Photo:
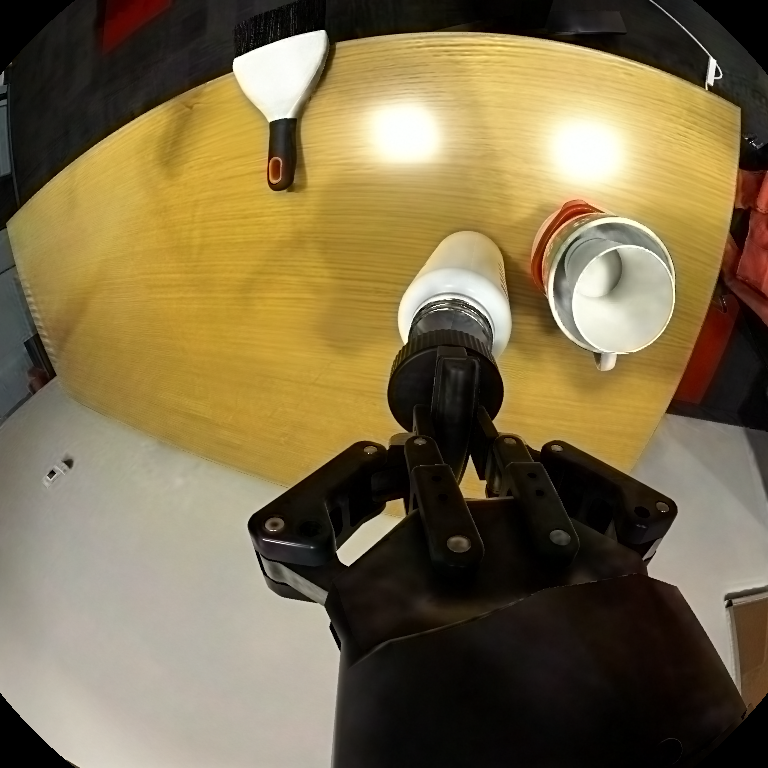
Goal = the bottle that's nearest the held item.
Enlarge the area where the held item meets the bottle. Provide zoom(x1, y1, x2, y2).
zoom(320, 260, 580, 520)
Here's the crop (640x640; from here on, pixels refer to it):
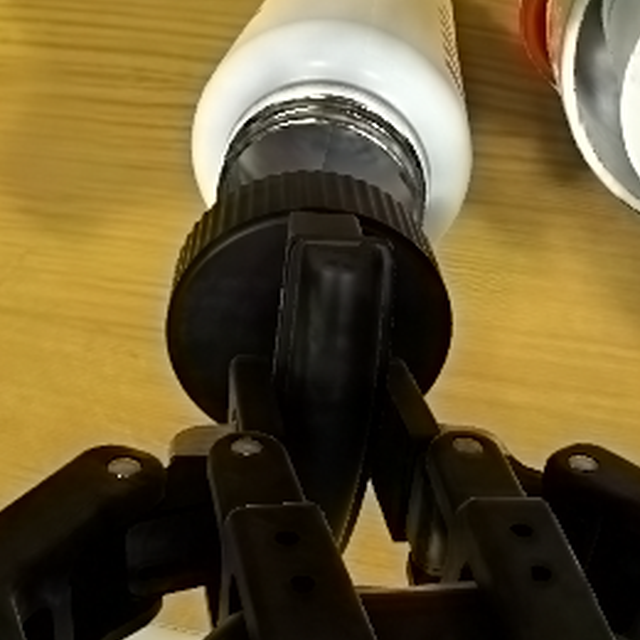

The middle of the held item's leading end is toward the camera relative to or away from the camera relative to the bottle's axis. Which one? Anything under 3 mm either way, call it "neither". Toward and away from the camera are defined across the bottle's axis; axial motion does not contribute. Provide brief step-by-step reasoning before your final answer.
Leading end at (305, 291), bottle at (316, 215)
Gap along the axis ≈ 28.7 mm
Pushed straight on, it lands at (319, 236)
Its miss has a component of 19.9 px away from the camera
Scale that way ≈ 3.09 px/mm
Offset = 19.9 / 3.09 = 6.4 mm
Answer: away

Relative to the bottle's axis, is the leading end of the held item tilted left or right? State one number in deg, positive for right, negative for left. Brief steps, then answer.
Leading end at (305, 291)
50 mm back along its center line: (316, 418)
If it were straight, that would be at (270, 421)
The difference has a component of 43.0 px right
At about 4.81 px/mm, that's 43.0 / 4.81 = 8.9 mm
Its back end leans asin(8.9 / 50) = 10° that way, so its leading end points left
Answer: -10

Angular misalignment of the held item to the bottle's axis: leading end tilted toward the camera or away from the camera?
away
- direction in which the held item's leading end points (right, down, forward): [0.10, -0.54, 0.84]
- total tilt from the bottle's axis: 11°
